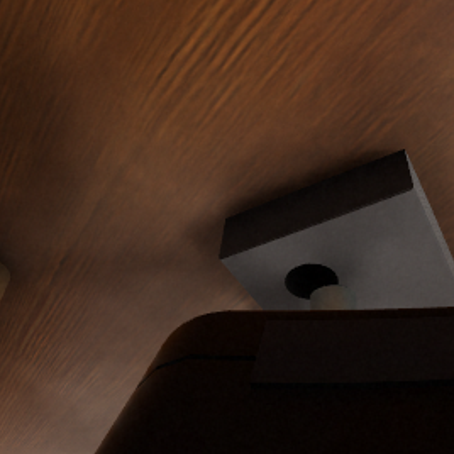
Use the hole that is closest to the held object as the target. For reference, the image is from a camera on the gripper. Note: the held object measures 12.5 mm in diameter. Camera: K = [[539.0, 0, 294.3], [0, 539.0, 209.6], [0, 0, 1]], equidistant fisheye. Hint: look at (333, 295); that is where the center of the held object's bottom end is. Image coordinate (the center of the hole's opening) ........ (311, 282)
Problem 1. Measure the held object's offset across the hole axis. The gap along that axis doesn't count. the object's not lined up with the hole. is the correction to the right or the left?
to the left

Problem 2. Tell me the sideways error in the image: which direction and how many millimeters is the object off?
Right, 5.9 mm

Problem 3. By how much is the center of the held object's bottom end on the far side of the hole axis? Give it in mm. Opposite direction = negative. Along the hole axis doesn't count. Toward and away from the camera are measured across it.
-0.1

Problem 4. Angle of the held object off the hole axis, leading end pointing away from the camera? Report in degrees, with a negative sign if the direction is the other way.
-11

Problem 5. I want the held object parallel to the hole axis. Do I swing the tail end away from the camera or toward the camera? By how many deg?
Toward, 11°

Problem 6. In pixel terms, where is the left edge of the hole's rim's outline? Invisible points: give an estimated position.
(284, 282)

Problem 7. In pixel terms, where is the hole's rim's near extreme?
(310, 263)

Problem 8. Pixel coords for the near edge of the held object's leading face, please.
(333, 283)

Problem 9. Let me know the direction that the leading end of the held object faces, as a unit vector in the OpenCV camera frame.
[0.02, -0.78, 0.63]

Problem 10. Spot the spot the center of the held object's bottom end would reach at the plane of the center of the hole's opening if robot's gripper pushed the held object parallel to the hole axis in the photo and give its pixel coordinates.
(332, 281)

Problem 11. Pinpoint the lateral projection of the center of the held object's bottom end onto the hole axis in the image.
(311, 296)

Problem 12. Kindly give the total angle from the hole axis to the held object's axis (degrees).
11°
